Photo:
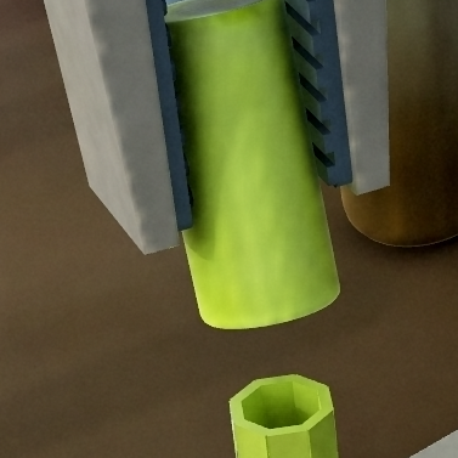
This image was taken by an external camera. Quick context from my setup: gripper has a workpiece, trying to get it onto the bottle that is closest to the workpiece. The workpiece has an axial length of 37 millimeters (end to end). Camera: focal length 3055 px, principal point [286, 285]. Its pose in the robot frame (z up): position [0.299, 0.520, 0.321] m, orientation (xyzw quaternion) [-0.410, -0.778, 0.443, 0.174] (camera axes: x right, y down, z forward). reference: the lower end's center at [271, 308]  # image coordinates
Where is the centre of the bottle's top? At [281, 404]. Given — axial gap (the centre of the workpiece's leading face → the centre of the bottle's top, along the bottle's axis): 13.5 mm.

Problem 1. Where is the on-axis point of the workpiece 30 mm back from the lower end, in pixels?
[220, 61]
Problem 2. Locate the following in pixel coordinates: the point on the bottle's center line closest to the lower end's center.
[270, 311]
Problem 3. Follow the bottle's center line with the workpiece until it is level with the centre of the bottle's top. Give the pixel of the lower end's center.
[282, 401]
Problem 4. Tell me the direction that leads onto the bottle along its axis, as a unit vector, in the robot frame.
[0.00, 0.00, -1.00]
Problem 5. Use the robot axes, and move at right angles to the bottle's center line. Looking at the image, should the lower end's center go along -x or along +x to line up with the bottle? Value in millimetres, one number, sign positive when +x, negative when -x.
+0.6
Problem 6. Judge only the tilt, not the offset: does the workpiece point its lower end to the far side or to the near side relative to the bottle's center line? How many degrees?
near side, 19°
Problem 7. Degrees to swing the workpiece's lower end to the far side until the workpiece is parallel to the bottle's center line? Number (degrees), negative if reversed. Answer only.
+19
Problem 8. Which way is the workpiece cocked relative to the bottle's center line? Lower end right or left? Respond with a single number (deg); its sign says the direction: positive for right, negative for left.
+5
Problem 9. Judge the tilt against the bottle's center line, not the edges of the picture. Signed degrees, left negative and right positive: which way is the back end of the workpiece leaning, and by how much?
-5°
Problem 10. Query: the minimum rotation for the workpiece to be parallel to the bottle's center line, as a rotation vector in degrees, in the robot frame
[-16, 11, 0]
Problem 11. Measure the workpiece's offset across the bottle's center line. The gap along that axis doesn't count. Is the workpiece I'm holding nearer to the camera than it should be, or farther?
It's farther than it should be.
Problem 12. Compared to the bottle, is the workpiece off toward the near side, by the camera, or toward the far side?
Toward the far side, 0.6 mm.
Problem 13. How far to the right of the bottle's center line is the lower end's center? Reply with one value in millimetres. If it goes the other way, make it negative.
+0.2
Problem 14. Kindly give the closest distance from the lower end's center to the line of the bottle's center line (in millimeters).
0.6 mm
